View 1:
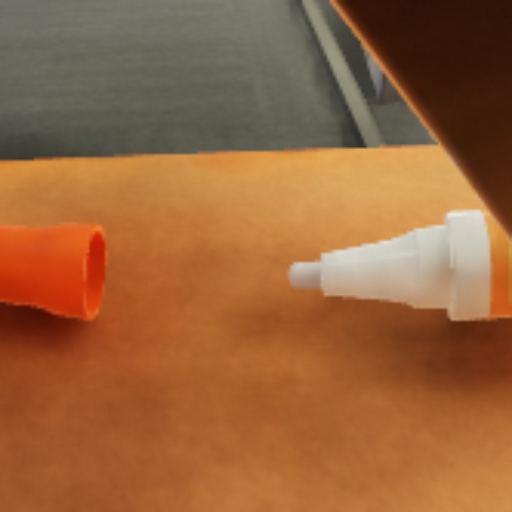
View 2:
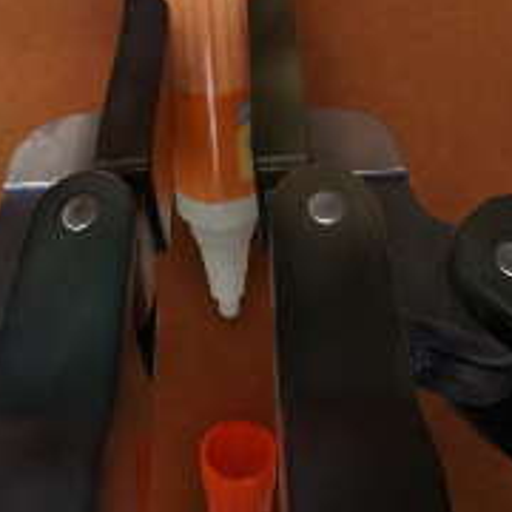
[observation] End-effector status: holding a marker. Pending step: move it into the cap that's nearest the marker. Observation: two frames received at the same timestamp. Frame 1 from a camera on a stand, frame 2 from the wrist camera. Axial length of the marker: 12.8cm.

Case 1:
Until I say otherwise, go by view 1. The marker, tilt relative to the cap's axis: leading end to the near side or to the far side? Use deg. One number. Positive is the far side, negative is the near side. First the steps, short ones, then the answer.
If it were straight, the marker would be seen about 89° from end-on
It's seen about 85° from end-on
Its tail end leans 89 - 85 = 4° to the near side, so its leading end points to the far side
So: 4
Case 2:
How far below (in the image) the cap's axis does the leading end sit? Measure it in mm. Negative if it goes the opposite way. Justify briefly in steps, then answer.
Leading end at (288, 276), cap at (95, 272)
Gap along the axis ≈ 29.5 mm
Pushed straight in, it lands at (95, 260)
Its miss has a component of 11.6 px toward the top of the picture
Scale that way ≈ 6.52 px/mm
Offset = 11.6 / 6.52 = 1.8 mm
So: -1.8
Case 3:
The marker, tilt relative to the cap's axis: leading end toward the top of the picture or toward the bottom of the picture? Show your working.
Leading end at (288, 276)
30 mm back along its center line: (489, 264)
If it were straight, that would be at (487, 289)
The difference has a component of 24.9 px toward the top of the picture
At about 6.69 px/mm, that's 24.9 / 6.69 = 3.7 mm
Its tail end leans asin(3.7 / 30) = 7° that way, so its leading end points toward the bottom of the picture
So: Down
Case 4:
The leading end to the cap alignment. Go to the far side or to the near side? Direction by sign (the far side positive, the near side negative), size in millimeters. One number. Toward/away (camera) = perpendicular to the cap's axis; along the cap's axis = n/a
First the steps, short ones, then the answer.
View 1: leading end at (288, 276), cap at (95, 272)
View 2: leading end at (229, 312), cap at (238, 449)
Let g be the gap along the axis, d the offset away from view 1's camera, and s the offset downward in view 1
s ≈ -1.8 mm
In view 1 it looks 28.6 mm out along the axis: 0.97 g + 0.24 d = 28.6
In view 2 it looks -0.9 mm across the axis (right is positive): -0.77 d + 0.64 s = -0.9
Solving: g = 29.6 mm, d = -0.3 mm
So: 0.3
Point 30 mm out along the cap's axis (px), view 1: (291, 288)
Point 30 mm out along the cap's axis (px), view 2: (233, 304)
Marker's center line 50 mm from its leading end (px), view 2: (212, 66)
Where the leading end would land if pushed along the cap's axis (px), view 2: (234, 457)
